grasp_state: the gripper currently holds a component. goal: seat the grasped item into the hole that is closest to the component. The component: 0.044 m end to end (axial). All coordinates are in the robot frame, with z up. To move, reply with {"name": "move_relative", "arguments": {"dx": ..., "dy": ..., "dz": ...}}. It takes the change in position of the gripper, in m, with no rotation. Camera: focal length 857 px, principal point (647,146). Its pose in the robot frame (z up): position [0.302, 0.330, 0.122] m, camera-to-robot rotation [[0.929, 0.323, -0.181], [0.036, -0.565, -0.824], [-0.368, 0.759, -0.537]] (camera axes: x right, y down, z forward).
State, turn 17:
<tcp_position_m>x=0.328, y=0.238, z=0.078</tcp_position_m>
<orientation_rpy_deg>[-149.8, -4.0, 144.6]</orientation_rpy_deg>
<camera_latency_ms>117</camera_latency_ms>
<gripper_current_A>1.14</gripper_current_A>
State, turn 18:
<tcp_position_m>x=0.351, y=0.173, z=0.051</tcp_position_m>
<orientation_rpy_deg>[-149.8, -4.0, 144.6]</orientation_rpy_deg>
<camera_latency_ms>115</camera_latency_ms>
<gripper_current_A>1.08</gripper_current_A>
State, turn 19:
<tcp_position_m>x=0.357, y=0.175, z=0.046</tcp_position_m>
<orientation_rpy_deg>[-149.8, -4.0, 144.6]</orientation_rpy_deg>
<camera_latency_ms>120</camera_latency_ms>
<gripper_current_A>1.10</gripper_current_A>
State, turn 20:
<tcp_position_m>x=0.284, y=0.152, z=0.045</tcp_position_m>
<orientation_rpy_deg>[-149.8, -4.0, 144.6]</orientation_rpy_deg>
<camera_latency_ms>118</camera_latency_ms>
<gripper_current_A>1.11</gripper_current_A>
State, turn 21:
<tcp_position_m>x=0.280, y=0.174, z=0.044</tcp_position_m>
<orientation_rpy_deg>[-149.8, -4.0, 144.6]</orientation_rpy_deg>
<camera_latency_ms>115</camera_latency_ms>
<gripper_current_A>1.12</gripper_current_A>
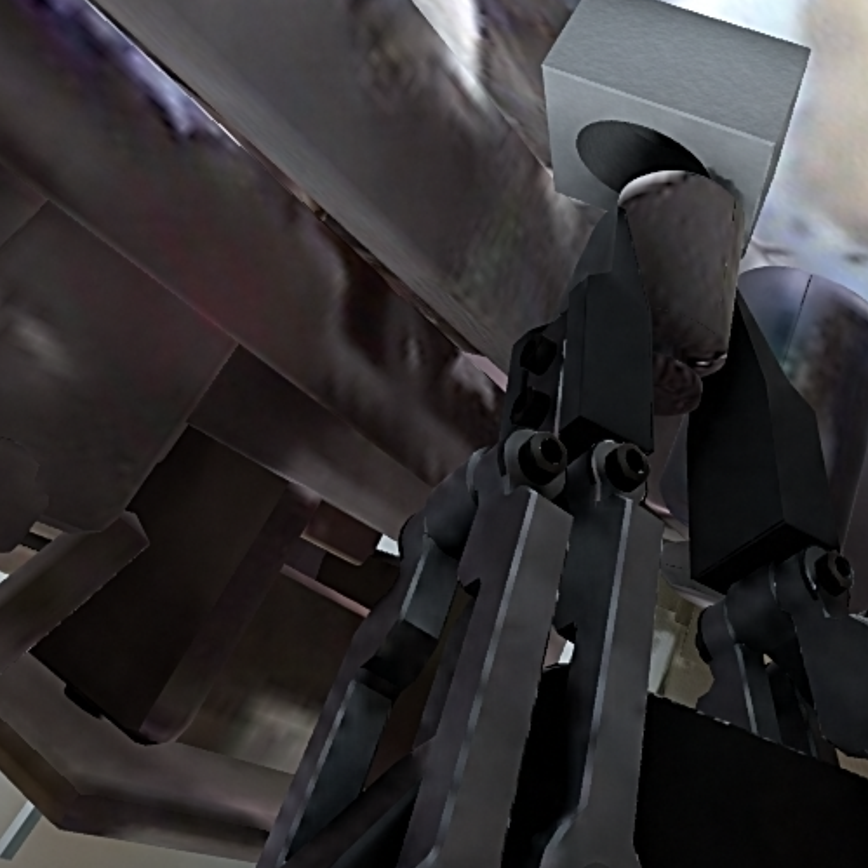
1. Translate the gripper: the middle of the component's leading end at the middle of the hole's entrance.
{"name": "move_relative", "arguments": {"dx": -0.011, "dy": 0.001, "dz": -0.005}}

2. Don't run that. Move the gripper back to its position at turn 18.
{"name": "move_relative", "arguments": {"dx": 0.071, "dy": -0.001, "dz": 0.007}}

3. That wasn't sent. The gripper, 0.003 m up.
{"name": "move_relative", "arguments": {"dx": 0.000, "dy": 0.000, "dz": 0.003}}
